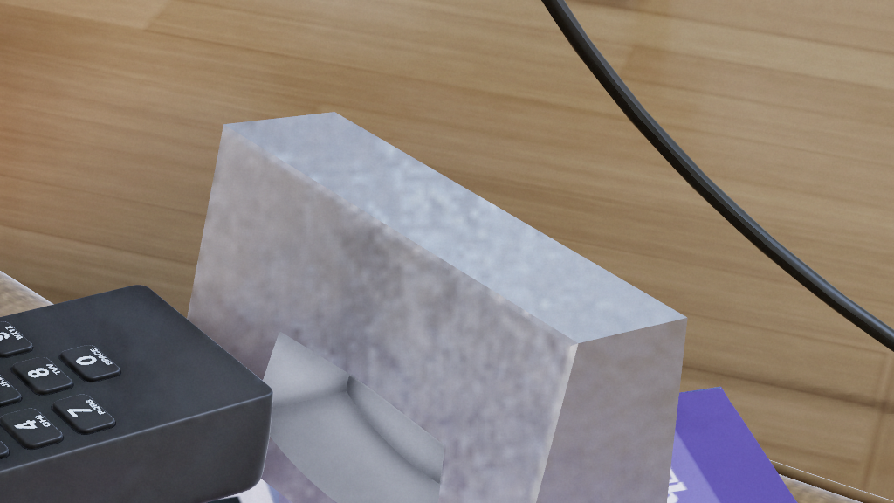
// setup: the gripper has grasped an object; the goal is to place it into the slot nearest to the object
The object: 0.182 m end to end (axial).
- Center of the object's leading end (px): (207, 387)
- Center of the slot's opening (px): (346, 441)
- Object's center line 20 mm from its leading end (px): (110, 413)
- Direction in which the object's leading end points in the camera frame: [0.77, -0.19, 0.61]
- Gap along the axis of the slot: 14.6 mm
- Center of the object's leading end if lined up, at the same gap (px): (284, 457)
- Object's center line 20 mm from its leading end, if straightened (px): (116, 407)

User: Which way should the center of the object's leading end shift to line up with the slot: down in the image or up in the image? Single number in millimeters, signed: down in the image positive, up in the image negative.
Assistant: 15.0

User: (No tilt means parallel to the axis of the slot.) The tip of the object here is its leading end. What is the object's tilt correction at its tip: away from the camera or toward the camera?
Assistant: The tip needs 7° away from the camera.

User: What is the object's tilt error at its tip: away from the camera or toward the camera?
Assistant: The tip is off by 7° toward the camera.

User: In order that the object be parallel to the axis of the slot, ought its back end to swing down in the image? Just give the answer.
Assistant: No

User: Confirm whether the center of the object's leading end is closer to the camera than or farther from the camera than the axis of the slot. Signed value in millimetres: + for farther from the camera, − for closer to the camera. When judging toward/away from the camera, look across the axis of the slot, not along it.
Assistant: 16.6

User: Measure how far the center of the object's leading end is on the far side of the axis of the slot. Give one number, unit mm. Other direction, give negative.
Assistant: 16.6
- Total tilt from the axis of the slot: 7°
